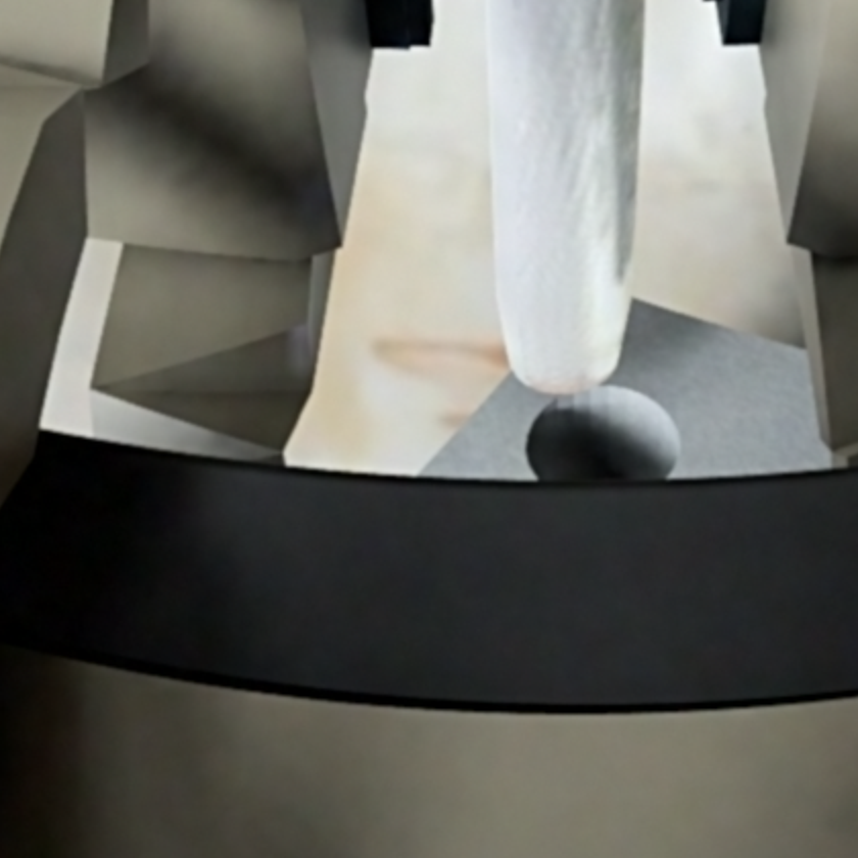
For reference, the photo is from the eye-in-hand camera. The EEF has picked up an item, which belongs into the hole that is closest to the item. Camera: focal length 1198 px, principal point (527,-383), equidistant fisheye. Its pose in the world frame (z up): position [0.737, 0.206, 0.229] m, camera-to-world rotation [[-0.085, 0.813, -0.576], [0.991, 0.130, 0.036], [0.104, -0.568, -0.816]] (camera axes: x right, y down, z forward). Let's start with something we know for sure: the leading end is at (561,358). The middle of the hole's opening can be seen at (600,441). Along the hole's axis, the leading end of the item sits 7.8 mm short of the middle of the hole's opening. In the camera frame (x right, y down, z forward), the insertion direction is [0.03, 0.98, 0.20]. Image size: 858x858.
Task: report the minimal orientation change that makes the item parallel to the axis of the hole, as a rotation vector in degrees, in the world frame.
[1, -1, 1]
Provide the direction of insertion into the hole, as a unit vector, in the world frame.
[0.68, 0.16, -0.72]
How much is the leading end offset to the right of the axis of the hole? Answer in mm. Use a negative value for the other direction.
-4.4
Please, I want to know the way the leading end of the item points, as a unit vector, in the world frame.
[0.67, 0.15, -0.73]
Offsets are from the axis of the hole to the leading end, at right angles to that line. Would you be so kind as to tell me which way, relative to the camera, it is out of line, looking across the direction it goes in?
Away from the camera
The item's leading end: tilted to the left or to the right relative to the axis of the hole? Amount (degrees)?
1° left
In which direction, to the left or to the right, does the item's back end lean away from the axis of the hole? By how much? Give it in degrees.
1° right
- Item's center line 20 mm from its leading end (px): (562,237)
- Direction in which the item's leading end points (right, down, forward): [0.01, 0.98, 0.21]
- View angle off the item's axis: 42°
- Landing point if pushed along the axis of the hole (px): (562,400)
